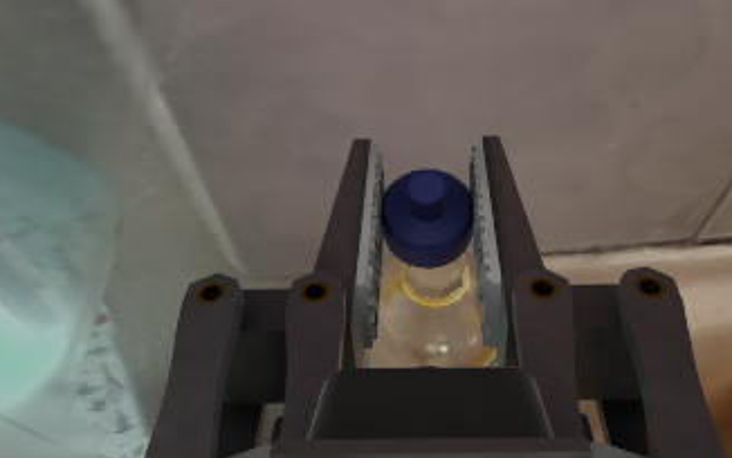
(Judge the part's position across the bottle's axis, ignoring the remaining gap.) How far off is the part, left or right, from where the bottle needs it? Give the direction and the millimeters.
2.3 mm left
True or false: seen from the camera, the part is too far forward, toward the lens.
True
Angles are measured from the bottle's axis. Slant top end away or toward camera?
away
